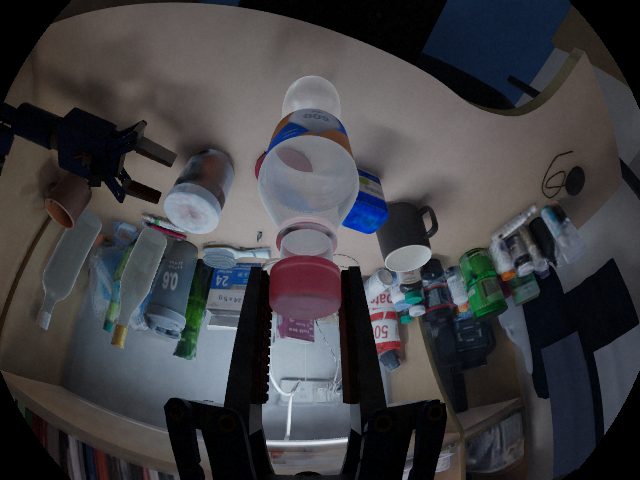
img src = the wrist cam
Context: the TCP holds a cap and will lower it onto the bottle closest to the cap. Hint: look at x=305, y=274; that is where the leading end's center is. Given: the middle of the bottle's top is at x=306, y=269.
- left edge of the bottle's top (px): x=278, y=269
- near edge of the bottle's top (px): x=306, y=254
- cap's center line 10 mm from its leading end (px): x=305, y=294
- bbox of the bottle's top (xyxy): [278, 254, 333, 282]
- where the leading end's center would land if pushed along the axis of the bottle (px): x=305, y=264
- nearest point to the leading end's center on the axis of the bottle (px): x=305, y=279
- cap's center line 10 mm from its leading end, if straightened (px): x=305, y=294

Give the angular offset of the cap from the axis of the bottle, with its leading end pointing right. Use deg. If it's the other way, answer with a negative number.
-1

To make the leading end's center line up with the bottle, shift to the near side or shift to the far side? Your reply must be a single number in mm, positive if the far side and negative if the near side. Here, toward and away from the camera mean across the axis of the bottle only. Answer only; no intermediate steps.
4.7
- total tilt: 1°
